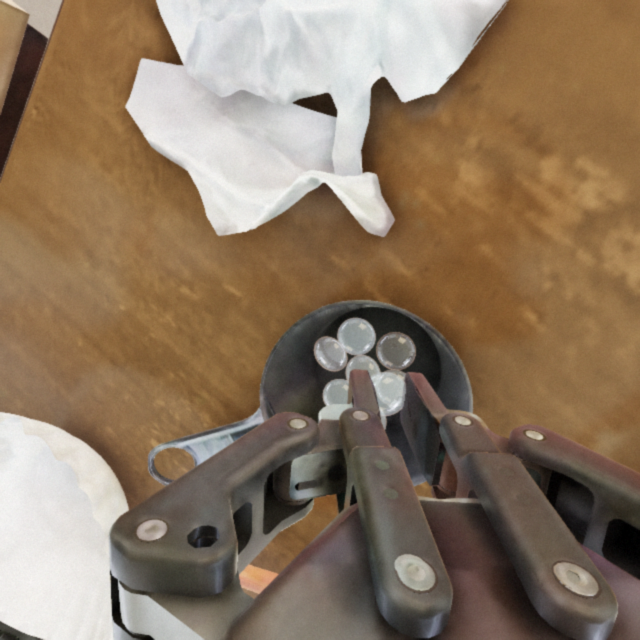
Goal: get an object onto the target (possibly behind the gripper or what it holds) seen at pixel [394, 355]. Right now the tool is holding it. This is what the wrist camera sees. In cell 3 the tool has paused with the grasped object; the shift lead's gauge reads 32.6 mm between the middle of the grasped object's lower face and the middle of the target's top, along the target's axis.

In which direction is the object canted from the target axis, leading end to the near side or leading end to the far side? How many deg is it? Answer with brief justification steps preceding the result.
Leading end at (382,389)
10 mm back along its center line: (386,403)
If it were straight, that would be at (379,400)
The difference has a component of 1.2 px to the far side
At about 2.36 px/mm, that's 1.2 / 2.36 = 0.5 mm
Its tail end leans asin(0.5 / 10) = 3° that way, so its leading end points to the near side
So: 3° to the near side
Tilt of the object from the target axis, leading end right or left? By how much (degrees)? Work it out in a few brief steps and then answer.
Leading end at (382,389)
10 mm back along its center line: (386,403)
If it were straight, that would be at (379,400)
The difference has a component of 7.9 px right
At about 2.67 px/mm, that's 7.9 / 2.67 = 3.0 mm
Its tail end leans asin(3.0 / 10) = 17° that way, so its leading end points left
So: 17° left
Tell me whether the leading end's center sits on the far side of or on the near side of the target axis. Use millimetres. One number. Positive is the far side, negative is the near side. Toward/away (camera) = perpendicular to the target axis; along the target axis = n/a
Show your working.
Leading end at (382,389), target at (394,355)
Gap along the axis ≈ 32.6 mm
Pushed straight on, it lands at (391,362)
Its miss has a component of 7.5 px to the far side
Scale that way ≈ 1.97 px/mm
Offset = 7.5 / 1.97 = 3.8 mm
So: +3.8
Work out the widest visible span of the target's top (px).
25
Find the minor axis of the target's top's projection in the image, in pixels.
22
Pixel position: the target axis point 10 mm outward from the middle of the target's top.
(392,362)
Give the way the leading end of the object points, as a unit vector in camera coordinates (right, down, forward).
[0.00, -0.37, 0.93]
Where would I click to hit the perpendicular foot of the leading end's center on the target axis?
(385,381)
